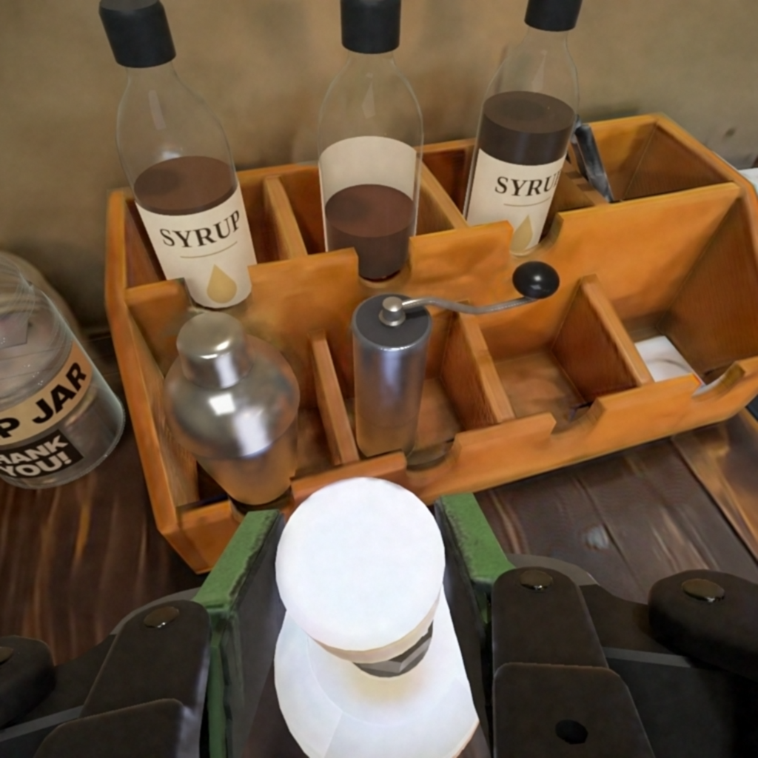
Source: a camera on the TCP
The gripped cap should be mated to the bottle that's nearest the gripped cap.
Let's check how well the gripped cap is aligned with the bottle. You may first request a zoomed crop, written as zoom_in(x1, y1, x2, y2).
zoom_in(210, 460, 490, 740)
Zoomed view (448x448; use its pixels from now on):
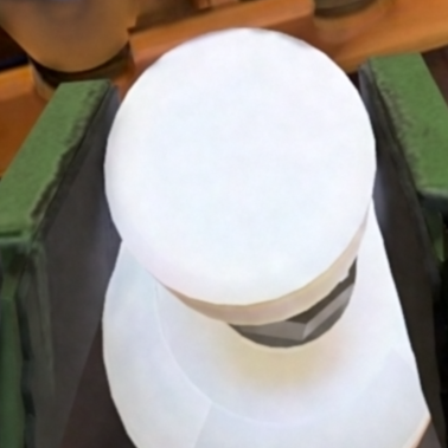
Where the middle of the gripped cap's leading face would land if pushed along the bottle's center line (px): x=252, y=246
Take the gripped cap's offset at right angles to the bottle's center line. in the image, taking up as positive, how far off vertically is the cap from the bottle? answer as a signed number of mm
-1.6 mm
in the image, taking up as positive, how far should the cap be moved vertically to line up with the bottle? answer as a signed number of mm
+1.6 mm
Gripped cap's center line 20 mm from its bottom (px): x=237, y=149
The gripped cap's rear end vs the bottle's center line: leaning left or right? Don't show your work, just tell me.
Left
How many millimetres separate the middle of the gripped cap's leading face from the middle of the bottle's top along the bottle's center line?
Unclear from nearly end-on: probably 21 to 37 mm. A side view would help.
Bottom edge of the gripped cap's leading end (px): x=250, y=325
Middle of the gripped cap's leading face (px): x=251, y=191
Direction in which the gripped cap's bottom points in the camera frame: [0.06, 0.58, 0.81]
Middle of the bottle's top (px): x=283, y=236
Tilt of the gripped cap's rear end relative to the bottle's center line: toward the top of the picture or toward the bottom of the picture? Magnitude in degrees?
Down, 2 degrees
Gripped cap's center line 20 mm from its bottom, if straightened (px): x=251, y=141
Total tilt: 5 degrees
